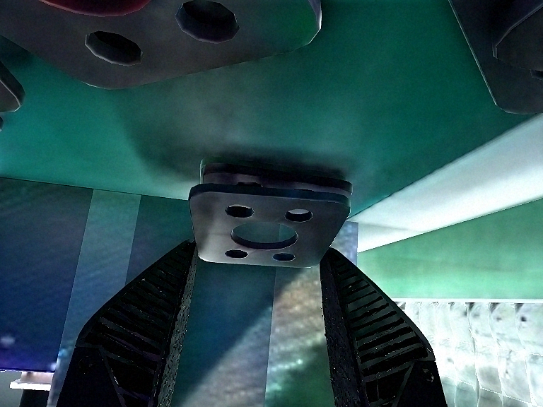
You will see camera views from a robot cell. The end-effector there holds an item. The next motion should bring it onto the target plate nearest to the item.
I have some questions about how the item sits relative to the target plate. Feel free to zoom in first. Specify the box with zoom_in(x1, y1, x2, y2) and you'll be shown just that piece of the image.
zoom_in(150, 90, 420, 360)
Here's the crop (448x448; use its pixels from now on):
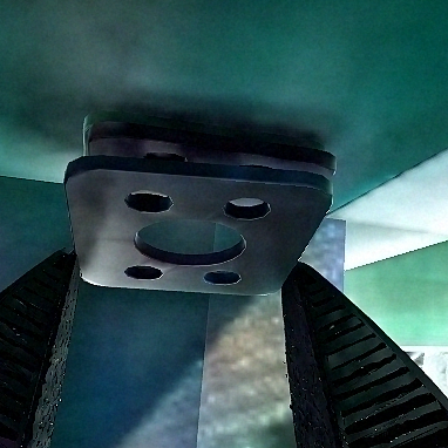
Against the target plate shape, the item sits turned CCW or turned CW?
CCW
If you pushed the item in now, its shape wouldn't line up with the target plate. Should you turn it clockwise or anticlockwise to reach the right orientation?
Turn it clockwise.
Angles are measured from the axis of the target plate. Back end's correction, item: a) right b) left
b
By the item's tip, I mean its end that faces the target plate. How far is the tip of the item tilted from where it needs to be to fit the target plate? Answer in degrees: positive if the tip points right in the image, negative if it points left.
-3°
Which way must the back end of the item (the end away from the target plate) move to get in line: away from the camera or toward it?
Away from the camera
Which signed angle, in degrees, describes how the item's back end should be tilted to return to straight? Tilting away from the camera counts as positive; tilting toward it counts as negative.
+15°
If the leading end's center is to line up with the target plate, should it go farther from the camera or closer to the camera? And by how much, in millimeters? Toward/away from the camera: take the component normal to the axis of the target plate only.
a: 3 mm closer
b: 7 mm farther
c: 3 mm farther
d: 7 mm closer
b
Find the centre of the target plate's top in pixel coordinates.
[197, 186]
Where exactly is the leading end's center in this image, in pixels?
[190, 232]
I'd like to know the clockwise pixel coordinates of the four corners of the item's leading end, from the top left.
[61, 151], [342, 174], [277, 287], [80, 274]
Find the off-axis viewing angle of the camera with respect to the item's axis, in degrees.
64
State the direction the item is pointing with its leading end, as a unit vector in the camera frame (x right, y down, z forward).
[0.03, -0.87, 0.50]
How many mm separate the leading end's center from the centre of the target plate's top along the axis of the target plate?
13 mm
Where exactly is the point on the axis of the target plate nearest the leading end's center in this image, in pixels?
[192, 238]
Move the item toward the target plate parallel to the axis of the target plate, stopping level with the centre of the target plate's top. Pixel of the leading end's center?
[195, 178]
